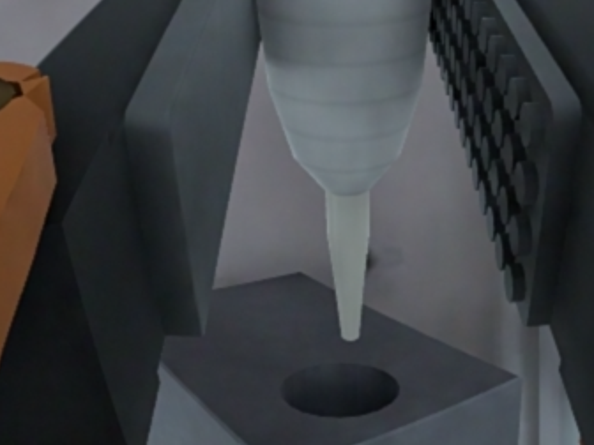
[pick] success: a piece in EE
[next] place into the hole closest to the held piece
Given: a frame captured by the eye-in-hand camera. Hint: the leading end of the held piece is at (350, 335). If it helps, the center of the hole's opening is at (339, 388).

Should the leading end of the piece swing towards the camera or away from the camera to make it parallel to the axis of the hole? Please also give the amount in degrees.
towards, 12°
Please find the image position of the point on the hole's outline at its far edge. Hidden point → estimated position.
(339, 362)
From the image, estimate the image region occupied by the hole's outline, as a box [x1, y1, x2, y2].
[280, 363, 399, 417]
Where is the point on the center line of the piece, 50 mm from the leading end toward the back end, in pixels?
(345, 45)
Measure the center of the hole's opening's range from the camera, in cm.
13.6 cm
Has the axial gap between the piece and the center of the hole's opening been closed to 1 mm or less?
no
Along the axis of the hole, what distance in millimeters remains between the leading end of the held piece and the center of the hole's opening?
10.3 mm
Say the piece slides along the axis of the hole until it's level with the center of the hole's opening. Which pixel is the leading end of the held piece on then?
(351, 388)
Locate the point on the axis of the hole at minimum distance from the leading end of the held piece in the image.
(338, 335)
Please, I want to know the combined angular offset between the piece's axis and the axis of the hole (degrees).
12°
